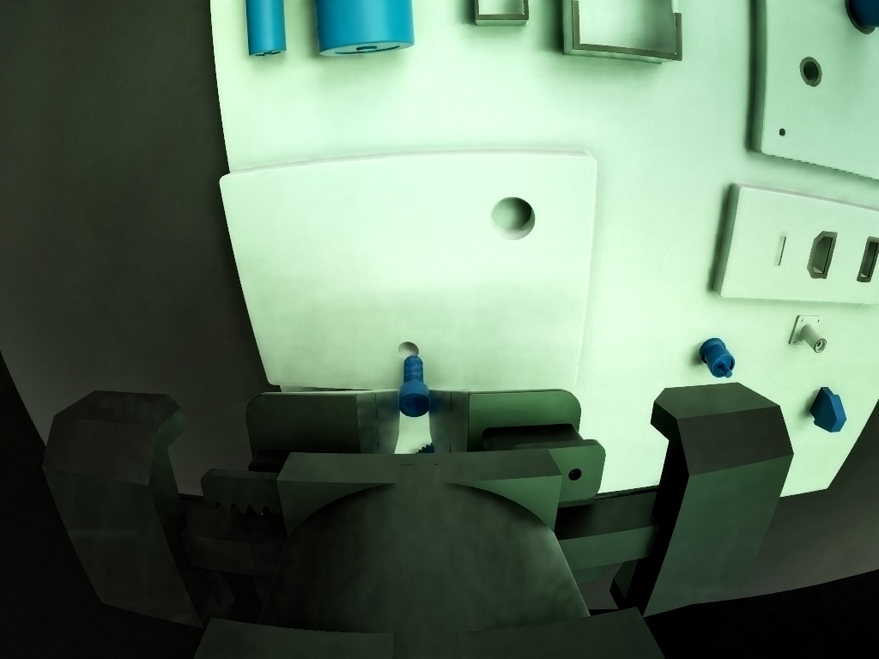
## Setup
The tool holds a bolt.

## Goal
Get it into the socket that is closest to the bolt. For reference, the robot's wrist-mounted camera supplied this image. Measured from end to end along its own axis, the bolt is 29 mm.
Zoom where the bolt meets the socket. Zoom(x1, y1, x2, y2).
zoom(360, 330, 460, 430)
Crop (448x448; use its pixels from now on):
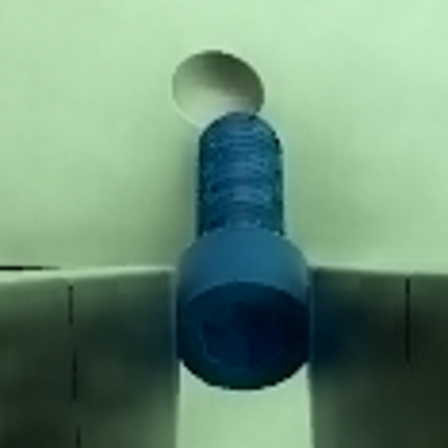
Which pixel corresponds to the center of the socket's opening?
(216, 92)
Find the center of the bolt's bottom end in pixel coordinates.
(239, 147)
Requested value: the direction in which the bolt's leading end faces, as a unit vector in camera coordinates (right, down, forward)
[-0.06, -0.51, 0.86]
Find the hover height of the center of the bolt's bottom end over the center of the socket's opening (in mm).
3 mm
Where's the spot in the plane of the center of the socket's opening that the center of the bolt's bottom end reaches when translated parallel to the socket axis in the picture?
(243, 132)
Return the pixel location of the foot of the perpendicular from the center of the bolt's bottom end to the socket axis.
(212, 106)
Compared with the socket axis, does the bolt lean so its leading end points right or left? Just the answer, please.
Left
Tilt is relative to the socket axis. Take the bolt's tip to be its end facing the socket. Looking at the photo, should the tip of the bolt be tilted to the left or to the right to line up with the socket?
To the right.
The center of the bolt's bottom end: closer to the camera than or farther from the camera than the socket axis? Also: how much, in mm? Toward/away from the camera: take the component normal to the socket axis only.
Farther, 4 mm
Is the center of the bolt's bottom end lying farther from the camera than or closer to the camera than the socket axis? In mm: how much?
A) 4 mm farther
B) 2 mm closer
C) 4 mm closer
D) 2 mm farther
A
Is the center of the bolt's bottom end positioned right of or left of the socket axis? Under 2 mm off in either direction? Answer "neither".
Right
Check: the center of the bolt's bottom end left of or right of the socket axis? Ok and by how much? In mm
Right, 4 mm
